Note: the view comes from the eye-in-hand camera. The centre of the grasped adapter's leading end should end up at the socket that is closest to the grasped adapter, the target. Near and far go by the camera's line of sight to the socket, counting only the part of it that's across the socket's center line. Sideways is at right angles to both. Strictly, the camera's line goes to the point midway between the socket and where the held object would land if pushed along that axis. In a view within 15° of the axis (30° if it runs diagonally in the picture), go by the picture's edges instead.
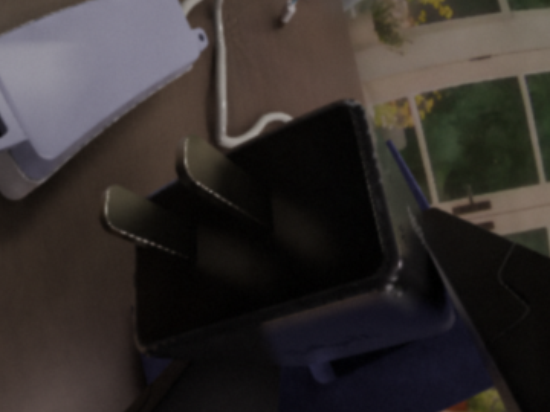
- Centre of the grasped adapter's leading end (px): (361, 297)
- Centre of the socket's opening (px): (363, 310)
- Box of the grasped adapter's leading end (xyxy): [281, 223, 458, 368]
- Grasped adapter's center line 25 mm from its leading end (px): (317, 275)
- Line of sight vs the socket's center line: 19.6°
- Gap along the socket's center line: 12.6 mm
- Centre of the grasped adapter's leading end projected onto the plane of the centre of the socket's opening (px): (376, 305)

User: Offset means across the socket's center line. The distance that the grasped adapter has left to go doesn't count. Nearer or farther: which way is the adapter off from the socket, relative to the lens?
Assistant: Nearer

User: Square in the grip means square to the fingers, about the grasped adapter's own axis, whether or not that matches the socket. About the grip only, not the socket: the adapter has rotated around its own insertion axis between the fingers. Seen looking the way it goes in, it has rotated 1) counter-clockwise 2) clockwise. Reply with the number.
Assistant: 2

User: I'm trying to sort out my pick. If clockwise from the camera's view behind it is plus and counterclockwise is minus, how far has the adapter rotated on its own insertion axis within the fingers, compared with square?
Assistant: 5.0°

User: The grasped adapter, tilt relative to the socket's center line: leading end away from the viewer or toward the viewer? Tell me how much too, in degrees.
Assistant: Toward, 1.5°

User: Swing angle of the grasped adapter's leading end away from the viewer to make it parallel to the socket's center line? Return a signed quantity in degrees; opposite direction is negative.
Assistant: 1.5

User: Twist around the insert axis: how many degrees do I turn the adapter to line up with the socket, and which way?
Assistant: 12.2°, counterclockwise

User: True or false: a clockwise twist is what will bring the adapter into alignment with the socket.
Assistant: False
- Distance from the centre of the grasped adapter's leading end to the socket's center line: 3.9 mm
